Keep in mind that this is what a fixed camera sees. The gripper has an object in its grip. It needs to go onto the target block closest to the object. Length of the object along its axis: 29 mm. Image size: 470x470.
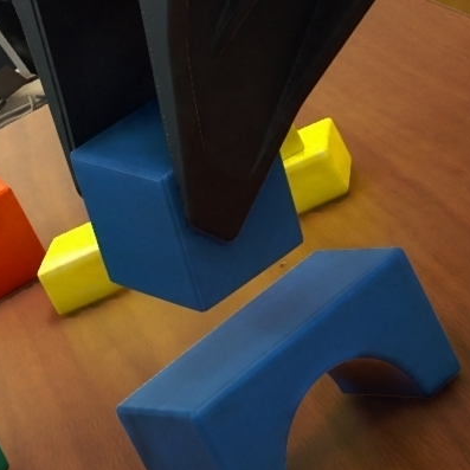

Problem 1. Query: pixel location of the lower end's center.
x=206, y=262

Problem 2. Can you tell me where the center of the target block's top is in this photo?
x=258, y=325

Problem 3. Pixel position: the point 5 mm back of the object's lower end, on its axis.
x=200, y=240

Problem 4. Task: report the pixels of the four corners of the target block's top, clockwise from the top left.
x=110, y=408, x=315, y=247, x=404, y=243, x=193, y=414

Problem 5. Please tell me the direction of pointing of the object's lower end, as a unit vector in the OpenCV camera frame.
[0.27, 0.88, 0.39]

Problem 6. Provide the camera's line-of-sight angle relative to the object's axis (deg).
62.1°

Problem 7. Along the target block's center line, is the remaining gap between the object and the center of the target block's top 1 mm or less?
no

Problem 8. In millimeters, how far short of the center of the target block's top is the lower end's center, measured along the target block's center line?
16.8 mm

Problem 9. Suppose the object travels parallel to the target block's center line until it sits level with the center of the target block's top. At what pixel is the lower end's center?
x=244, y=336

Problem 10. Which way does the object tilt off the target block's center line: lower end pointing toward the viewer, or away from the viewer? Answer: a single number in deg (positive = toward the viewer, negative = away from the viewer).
-11.8

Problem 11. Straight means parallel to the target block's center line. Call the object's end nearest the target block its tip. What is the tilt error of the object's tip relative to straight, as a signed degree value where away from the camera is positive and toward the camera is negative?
+11.8°

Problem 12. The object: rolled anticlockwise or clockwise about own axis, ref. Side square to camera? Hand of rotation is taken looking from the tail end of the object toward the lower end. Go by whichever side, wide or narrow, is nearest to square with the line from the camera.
anticlockwise

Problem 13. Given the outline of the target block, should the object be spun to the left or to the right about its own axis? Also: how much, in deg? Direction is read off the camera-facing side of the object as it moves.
0.0°

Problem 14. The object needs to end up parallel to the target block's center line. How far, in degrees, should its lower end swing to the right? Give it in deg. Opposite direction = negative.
9.7

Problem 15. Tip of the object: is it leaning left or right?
Left.

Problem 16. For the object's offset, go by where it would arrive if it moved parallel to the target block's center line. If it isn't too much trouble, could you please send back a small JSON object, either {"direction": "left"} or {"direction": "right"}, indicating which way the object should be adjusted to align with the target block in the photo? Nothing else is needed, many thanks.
{"direction": "right"}

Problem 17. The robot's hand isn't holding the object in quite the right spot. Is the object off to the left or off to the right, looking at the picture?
It's off to the left.

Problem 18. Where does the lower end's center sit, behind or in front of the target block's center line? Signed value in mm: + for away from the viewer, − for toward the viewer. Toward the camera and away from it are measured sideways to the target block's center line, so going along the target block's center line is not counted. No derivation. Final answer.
-2.1

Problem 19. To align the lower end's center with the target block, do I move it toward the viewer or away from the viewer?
away
